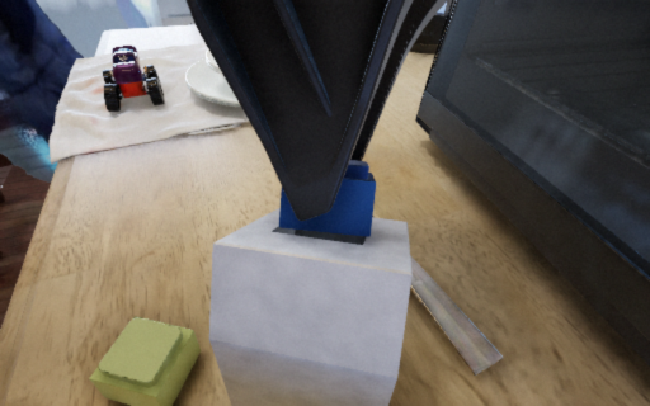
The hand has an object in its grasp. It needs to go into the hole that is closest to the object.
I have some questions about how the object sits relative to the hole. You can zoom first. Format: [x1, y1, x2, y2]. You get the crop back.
[250, 150, 420, 320]
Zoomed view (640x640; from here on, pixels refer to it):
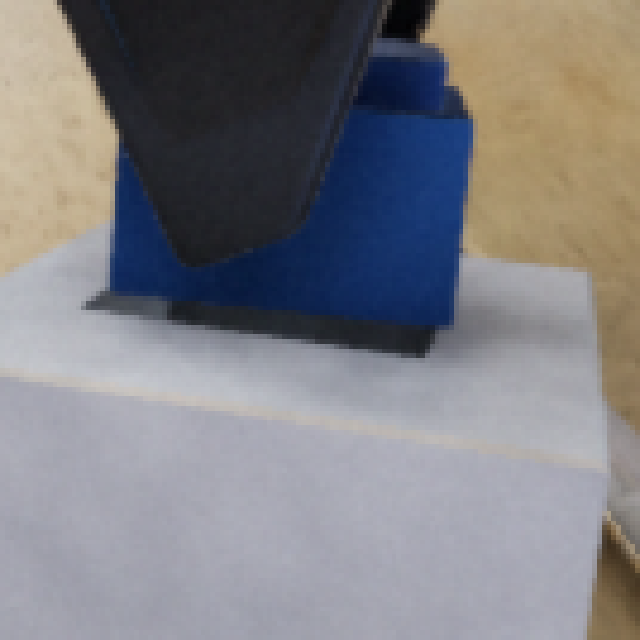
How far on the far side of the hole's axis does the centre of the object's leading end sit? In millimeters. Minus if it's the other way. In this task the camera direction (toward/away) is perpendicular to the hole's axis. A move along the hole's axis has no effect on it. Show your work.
Leading end at (290, 272), hole at (283, 293)
Gap along the axis ≈ 2.3 mm
Pushed straight in, it lands at (288, 293)
Its miss has a component of 0.6 px away from the camera
Scale that way ≈ 2.35 px/mm
Offset = 0.6 / 2.35 = 0.3 mm
Answer: 0.3
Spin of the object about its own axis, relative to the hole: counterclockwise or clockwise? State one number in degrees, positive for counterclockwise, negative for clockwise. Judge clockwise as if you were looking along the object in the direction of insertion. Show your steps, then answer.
Across its leading end, its midline runs from (138, 256) to (445, 288)
Matched to the hole, that would run from (142, 253) to (445, 292)
So it's rolled about 7° counterclockwise
Answer: 7
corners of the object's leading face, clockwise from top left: (163, 227), (440, 254), (452, 329), (106, 293)
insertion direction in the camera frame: [-0.09, 0.98, 0.18]
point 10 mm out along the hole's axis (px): (292, 198)
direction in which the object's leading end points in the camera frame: [-0.08, 0.98, 0.18]
